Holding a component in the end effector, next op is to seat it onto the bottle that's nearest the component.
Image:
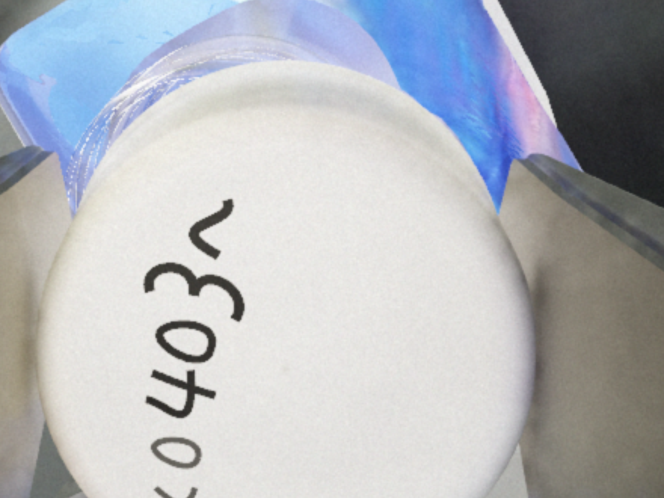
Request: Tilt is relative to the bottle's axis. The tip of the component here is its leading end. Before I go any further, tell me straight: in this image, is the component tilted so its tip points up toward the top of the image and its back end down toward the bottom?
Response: Yes
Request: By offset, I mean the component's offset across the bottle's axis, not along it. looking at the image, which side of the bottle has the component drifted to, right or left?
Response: right
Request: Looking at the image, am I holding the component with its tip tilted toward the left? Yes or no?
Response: Yes
